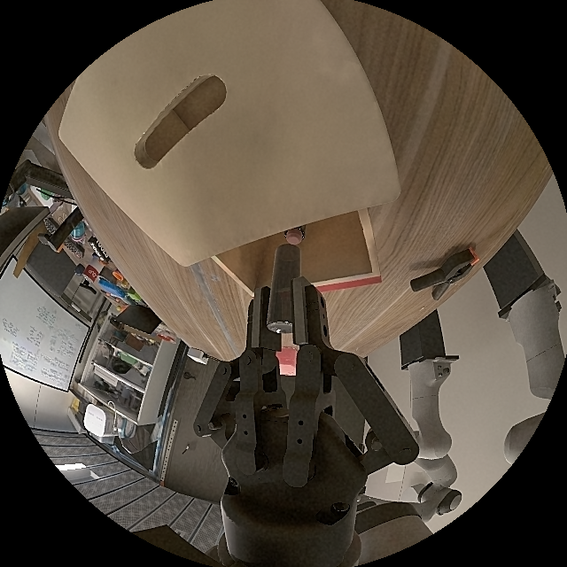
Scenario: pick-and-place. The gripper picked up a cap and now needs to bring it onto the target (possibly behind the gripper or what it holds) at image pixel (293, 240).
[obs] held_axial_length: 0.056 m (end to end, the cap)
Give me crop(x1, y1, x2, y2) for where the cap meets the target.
crop(230, 210, 330, 310)
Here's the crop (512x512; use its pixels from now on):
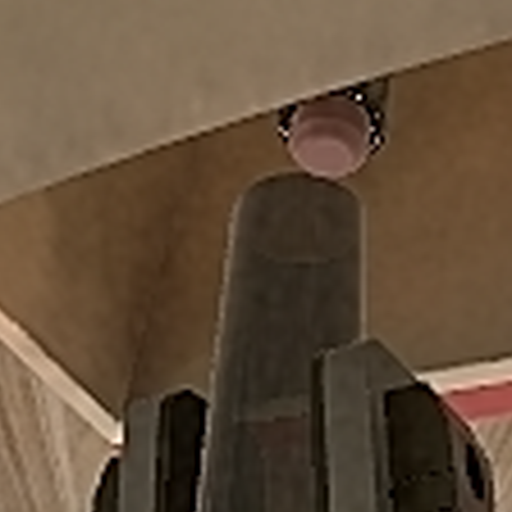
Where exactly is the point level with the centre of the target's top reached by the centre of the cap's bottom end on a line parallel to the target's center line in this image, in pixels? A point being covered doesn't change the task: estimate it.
x=309, y=173
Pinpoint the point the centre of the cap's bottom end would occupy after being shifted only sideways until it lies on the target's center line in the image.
x=317, y=206
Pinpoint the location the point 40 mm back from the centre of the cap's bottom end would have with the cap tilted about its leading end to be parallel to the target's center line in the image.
x=252, y=470
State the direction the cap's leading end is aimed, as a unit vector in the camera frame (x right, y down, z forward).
[0.07, -0.82, 0.57]
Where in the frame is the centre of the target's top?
x=326, y=158
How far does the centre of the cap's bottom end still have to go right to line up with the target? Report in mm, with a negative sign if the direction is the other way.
2.0
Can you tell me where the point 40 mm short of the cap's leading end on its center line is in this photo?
x=281, y=473
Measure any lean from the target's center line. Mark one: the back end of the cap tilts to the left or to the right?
right
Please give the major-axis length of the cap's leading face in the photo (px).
135 px
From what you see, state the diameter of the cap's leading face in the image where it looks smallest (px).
92 px
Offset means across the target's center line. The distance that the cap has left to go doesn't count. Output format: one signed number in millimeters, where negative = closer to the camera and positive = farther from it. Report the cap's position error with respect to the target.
3.5
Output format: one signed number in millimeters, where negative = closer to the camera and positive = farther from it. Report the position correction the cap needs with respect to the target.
-3.5
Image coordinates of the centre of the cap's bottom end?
x=299, y=221
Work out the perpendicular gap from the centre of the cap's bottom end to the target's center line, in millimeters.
4.0 mm
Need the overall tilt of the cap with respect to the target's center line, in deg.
5°
